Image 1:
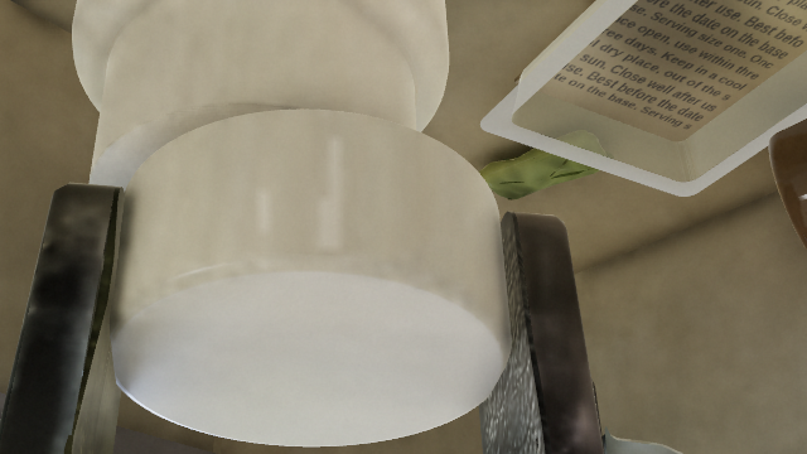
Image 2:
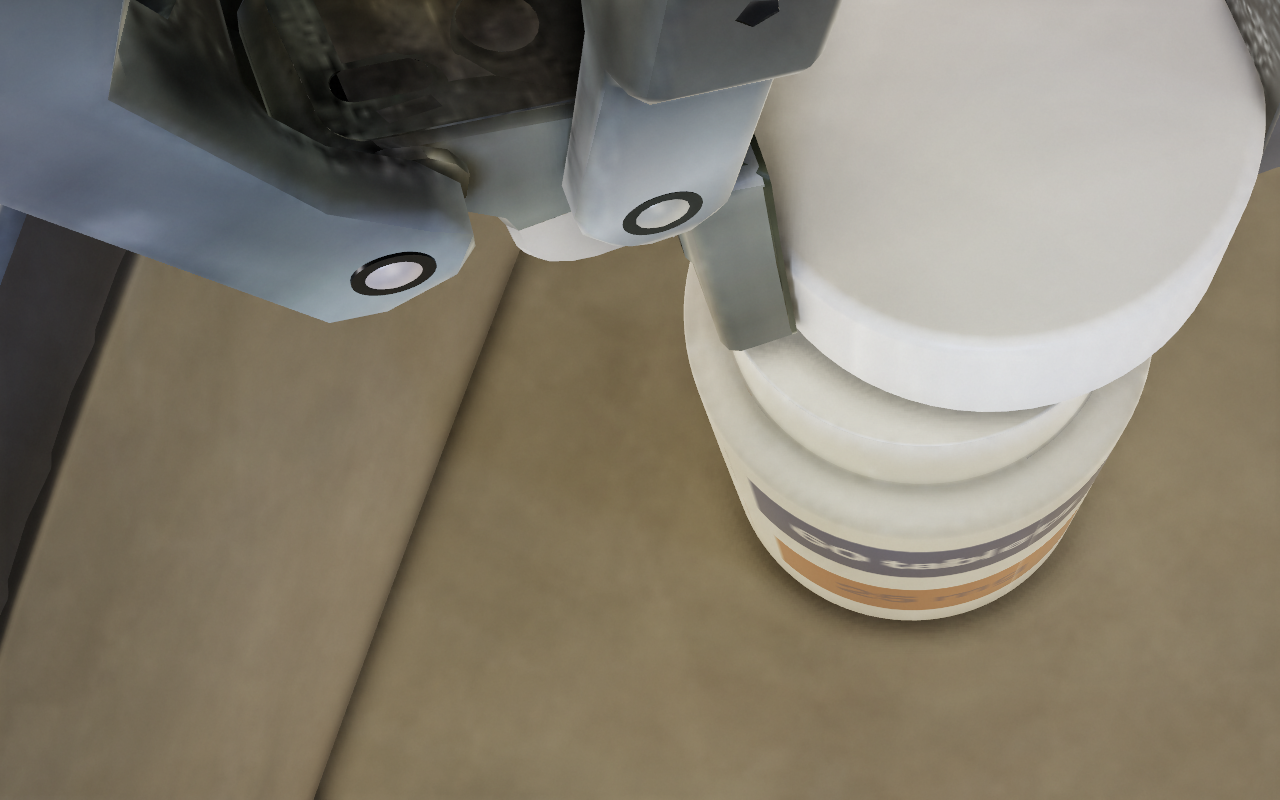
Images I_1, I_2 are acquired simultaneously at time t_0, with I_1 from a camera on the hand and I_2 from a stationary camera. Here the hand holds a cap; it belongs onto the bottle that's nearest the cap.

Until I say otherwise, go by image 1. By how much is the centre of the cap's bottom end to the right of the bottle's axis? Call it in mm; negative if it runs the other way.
+7
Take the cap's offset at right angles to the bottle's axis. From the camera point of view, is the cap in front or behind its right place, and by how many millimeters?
In front, 2 mm
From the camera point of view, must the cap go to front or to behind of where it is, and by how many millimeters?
To behind, 2 mm
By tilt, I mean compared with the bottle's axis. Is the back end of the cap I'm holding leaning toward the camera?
Yes.
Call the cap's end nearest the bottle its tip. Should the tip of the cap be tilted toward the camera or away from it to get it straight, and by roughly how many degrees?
Toward the camera, 1.8°
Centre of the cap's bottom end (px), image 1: (314, 232)
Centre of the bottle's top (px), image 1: (259, 210)
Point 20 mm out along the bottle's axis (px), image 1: (251, 357)
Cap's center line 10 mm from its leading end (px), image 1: (312, 304)
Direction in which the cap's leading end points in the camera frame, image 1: [-0.03, -0.83, 0.56]
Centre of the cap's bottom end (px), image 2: (981, 181)
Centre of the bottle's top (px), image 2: (921, 240)
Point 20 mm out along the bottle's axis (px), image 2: (926, 162)
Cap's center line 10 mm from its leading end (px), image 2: (985, 137)
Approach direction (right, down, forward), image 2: [0.13, 0.25, 0.96]
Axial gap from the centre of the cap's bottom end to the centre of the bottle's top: 4 mm
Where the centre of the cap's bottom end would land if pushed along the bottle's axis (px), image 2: (979, 197)
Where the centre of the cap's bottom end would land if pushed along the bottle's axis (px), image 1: (314, 203)
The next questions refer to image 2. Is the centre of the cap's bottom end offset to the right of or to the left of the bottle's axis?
Right
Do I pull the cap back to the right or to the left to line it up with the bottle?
left
